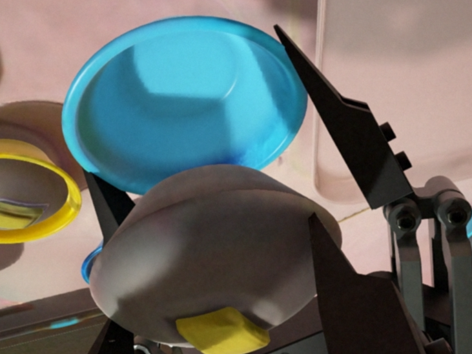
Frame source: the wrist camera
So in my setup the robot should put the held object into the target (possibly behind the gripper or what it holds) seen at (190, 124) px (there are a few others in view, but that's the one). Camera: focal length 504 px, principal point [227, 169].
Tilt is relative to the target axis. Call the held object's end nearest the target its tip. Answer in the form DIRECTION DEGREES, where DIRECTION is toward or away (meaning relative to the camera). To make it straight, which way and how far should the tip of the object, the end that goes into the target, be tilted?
toward 2
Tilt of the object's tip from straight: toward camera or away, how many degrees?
Away, 2°
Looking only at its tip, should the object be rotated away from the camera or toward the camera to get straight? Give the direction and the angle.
Toward the camera, 2°
